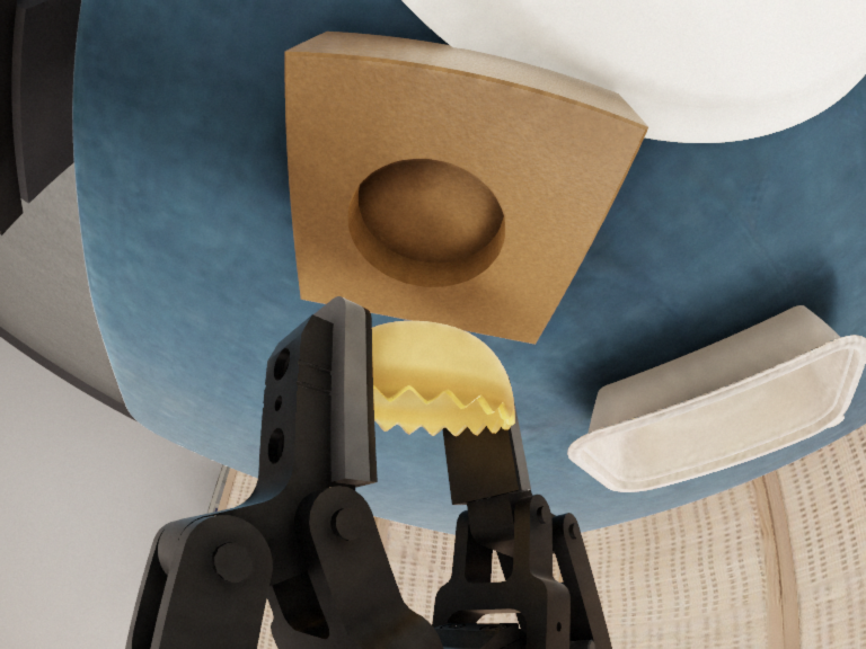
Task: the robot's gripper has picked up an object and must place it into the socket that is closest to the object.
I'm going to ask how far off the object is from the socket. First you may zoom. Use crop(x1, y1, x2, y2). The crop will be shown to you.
crop(230, 20, 710, 500)
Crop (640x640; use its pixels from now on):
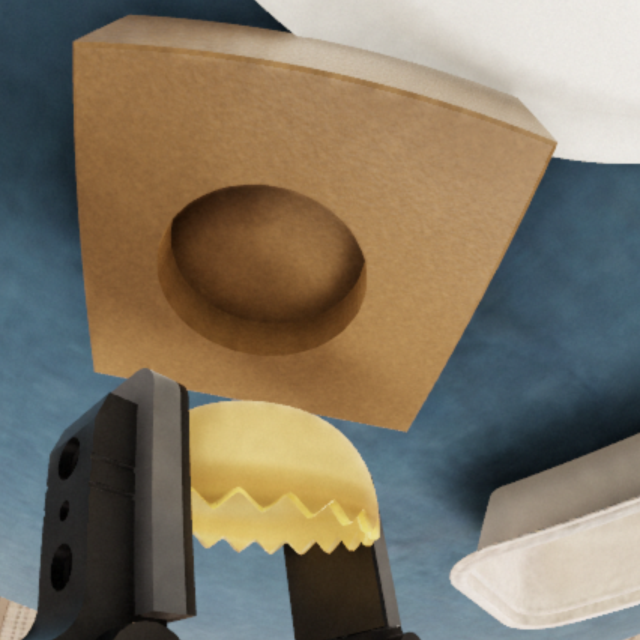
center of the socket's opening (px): (259, 279)
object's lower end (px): (256, 425)
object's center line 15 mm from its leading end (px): (250, 501)
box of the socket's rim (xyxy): [157, 184, 366, 355]
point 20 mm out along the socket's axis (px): (247, 337)
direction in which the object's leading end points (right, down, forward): [0.07, -0.91, 0.40]
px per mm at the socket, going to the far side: 3.4
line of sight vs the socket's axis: 37 degrees
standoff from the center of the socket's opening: 37.1 mm
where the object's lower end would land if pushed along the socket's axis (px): (277, 303)
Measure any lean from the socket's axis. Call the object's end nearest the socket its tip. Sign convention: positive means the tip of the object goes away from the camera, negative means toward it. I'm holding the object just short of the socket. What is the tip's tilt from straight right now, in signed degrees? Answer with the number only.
-16
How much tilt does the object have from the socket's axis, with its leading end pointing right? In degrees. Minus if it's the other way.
-5
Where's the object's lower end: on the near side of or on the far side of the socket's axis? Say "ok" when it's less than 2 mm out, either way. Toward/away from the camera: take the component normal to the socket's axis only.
far side
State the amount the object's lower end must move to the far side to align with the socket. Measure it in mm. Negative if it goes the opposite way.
-6.0
